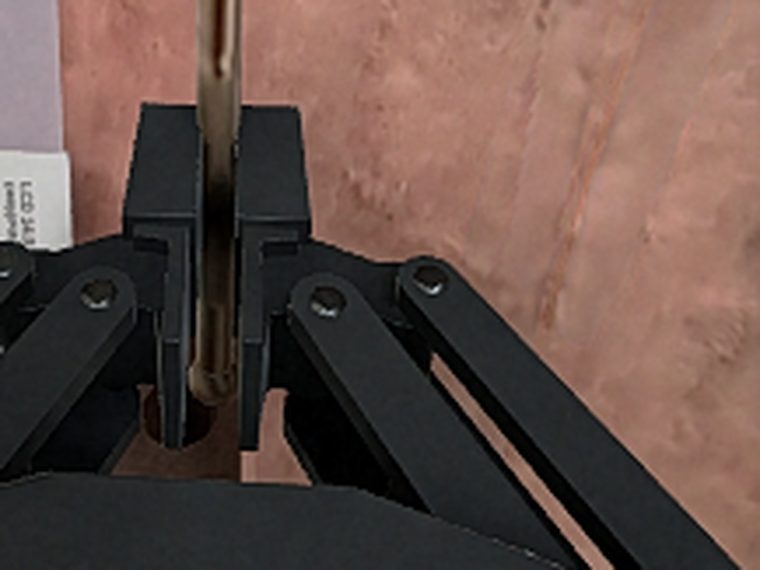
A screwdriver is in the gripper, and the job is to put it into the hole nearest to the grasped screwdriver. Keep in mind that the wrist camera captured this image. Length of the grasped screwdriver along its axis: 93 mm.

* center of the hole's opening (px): [178, 411]
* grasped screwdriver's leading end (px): [215, 383]
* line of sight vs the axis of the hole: 38°
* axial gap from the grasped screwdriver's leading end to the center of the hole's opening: 5.7 mm
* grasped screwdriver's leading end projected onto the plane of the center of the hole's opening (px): [218, 411]
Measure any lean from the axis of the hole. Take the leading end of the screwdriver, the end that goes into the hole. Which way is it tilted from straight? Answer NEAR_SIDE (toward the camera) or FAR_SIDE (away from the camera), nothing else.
FAR_SIDE
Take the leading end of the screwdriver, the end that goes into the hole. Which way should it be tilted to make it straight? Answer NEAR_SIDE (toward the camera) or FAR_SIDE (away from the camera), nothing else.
NEAR_SIDE
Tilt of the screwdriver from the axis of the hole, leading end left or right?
left
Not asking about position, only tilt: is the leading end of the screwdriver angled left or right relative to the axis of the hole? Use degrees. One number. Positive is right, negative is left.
-4
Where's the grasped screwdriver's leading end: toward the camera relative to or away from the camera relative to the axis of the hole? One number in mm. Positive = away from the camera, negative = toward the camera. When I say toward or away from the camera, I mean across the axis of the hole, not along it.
-0.9
